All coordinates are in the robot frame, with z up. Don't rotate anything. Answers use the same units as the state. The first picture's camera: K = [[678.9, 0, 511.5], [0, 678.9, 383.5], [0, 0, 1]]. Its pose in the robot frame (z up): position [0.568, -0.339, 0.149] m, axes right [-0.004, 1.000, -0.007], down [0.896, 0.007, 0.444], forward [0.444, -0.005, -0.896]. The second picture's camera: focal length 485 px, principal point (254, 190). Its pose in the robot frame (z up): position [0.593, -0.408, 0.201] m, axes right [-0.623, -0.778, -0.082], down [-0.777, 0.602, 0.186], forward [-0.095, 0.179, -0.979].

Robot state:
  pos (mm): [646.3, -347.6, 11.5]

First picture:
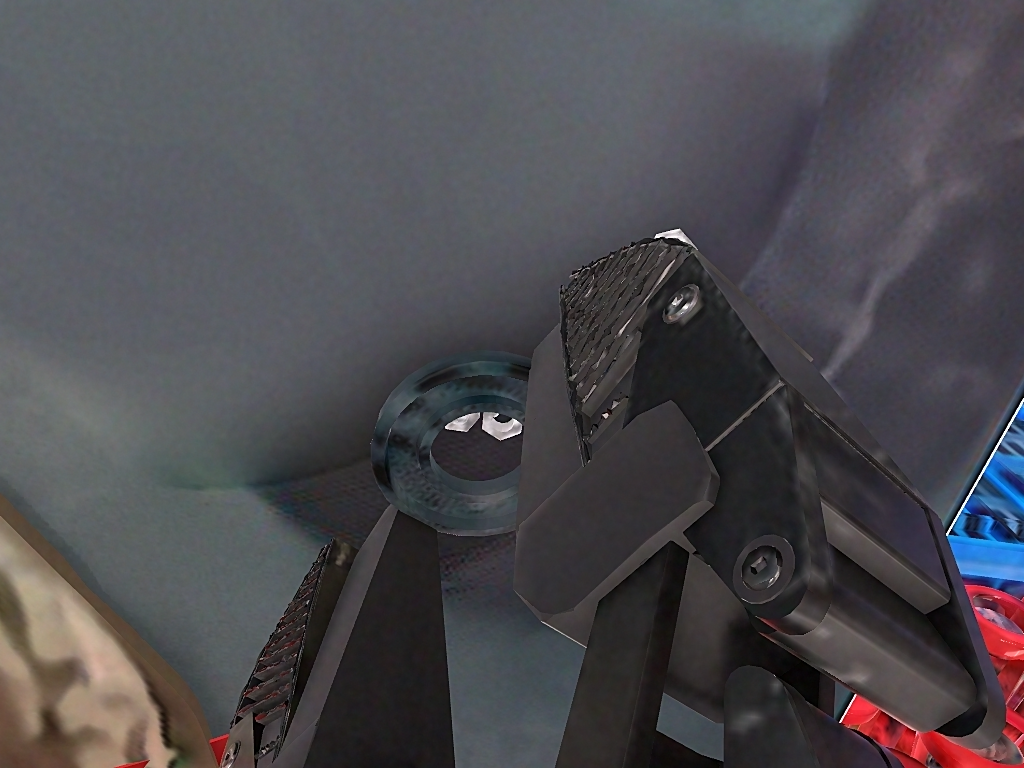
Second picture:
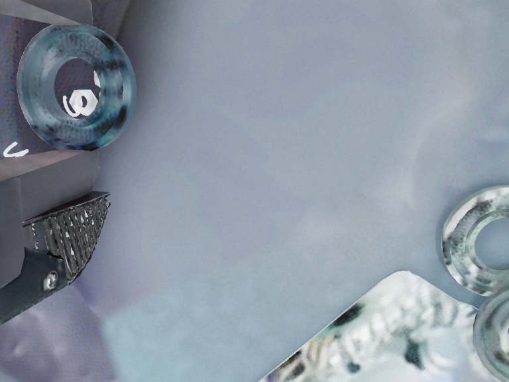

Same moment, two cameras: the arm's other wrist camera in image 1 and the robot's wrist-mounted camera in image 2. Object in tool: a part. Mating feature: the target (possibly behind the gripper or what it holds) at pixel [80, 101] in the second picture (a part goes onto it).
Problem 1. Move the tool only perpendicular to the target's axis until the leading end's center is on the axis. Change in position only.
[-2.1, 4.6, 0.0]
